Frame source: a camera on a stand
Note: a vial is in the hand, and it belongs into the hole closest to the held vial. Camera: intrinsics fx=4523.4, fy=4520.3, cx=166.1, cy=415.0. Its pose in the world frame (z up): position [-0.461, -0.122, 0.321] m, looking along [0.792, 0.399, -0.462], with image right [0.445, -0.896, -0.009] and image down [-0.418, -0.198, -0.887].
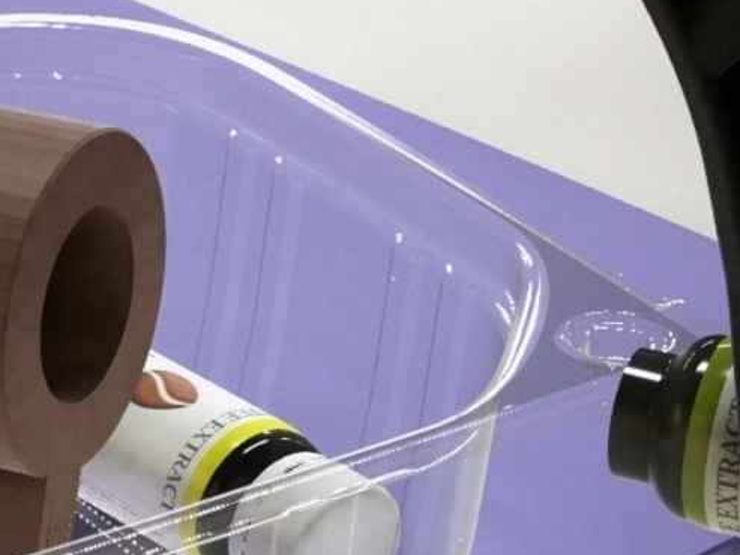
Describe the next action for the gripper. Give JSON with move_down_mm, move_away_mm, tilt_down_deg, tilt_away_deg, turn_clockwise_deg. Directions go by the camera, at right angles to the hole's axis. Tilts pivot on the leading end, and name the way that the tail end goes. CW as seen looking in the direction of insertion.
{"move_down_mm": 0.8, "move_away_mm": 2.0, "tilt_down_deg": 0, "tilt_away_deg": -3, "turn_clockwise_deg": 0}
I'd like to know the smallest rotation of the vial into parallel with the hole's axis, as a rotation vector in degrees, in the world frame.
[-1, 0, -2]
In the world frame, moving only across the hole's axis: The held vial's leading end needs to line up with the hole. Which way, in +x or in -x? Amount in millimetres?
1.4 mm +x
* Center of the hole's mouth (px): (87, 304)
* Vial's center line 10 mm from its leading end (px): (708, 428)
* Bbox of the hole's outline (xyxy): [40, 205, 133, 403]
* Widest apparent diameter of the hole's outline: 202 px
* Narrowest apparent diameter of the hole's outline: 85 px
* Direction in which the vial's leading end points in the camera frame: [-0.91, -0.20, 0.36]
